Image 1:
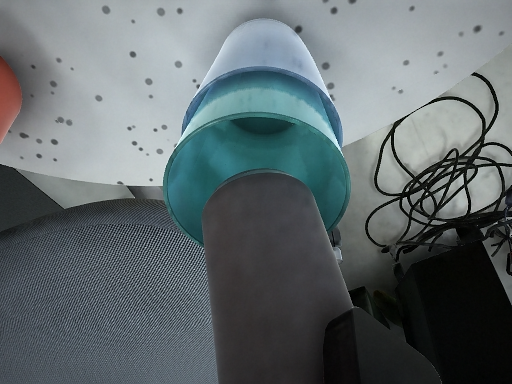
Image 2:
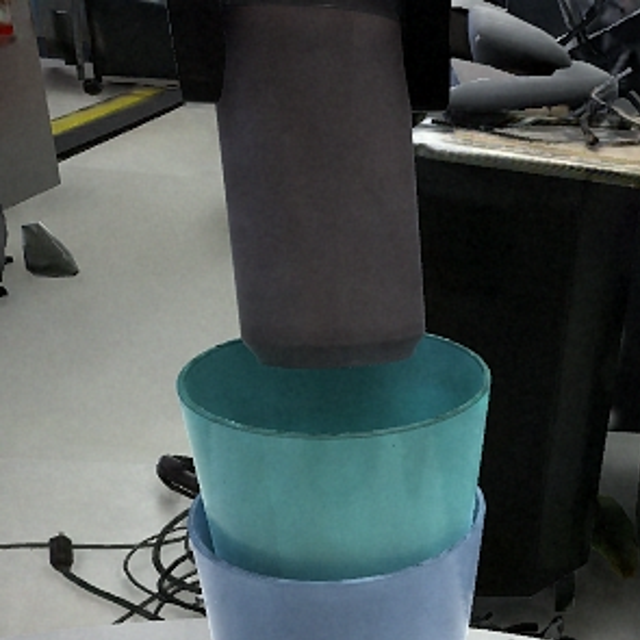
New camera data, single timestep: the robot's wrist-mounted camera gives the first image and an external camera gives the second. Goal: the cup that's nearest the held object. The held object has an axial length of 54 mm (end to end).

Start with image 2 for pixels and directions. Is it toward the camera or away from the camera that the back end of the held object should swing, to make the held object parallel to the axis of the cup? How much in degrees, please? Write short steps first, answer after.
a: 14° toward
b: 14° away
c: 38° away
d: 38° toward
If it were straight, the held object would be seen about 68° from end-on
It's seen about 82° from end-on
Its back end leans 82 - 68 = 14° away from the camera, so its leading end points toward the camera
=> a
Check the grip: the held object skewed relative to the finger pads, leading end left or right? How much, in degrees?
1° left
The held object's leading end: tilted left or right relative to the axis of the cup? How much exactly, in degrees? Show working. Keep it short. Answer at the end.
Leading end at (338, 357)
50 mm back along its center line: (309, 26)
If it were straight, that would be at (322, 24)
The difference has a component of 14.2 px left
At about 7.46 px/mm, that's 14.2 / 7.46 = 1.9 mm
Its back end leans asin(1.9 / 50) = 2° that way, so its leading end points right
=> 2° right
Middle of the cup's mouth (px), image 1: (256, 196)
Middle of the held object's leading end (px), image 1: (256, 202)
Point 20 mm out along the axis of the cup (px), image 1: (254, 253)
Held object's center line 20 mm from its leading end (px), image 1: (271, 271)
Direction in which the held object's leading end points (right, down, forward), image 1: [-0.17, -0.72, 0.67]
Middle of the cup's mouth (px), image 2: (341, 374)
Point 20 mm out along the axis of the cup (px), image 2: (336, 255)
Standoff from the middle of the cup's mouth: 3.2 mm
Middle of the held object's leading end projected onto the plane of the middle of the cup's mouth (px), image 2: (339, 375)
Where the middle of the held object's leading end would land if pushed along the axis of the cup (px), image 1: (256, 195)
